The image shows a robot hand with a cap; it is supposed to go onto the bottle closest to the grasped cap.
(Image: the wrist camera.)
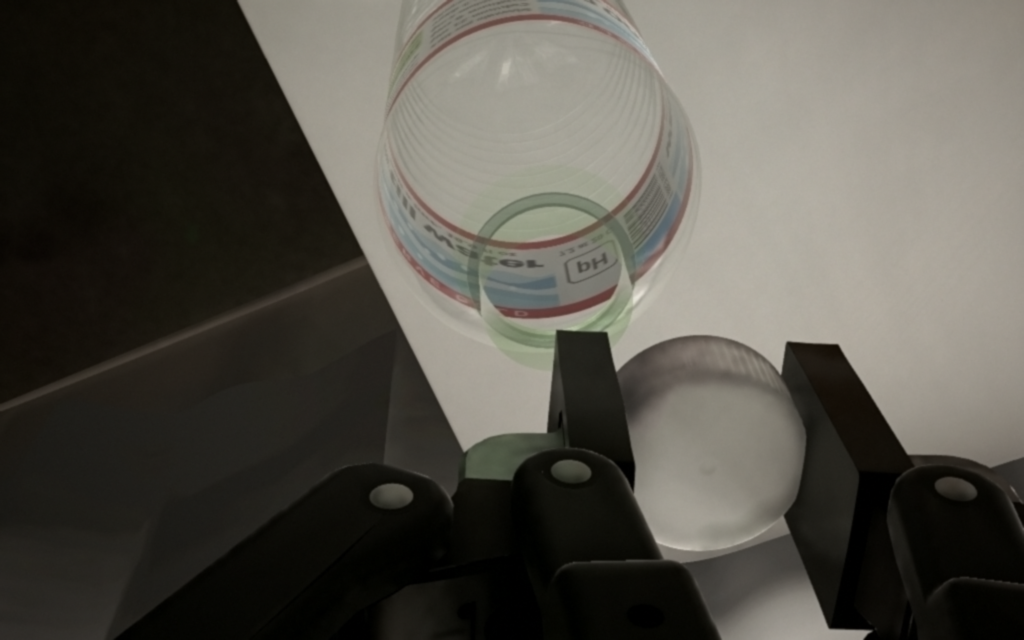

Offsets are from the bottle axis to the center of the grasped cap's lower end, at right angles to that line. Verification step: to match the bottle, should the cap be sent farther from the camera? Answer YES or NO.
NO
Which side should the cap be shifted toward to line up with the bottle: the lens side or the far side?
the lens side
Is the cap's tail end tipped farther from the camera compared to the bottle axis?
No
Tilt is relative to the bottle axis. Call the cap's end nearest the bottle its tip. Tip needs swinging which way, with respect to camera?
Toward the camera.
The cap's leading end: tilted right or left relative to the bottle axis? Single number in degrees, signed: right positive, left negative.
0
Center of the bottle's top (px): [552, 274]
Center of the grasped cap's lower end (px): [693, 425]
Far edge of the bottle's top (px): [570, 347]
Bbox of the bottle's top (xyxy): [466, 195, 637, 349]
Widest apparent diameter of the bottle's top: 171 px
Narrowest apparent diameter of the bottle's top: 150 px
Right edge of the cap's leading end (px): [792, 403]
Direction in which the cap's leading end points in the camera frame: [-0.01, -0.39, 0.92]
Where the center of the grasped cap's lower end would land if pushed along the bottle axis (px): [651, 294]
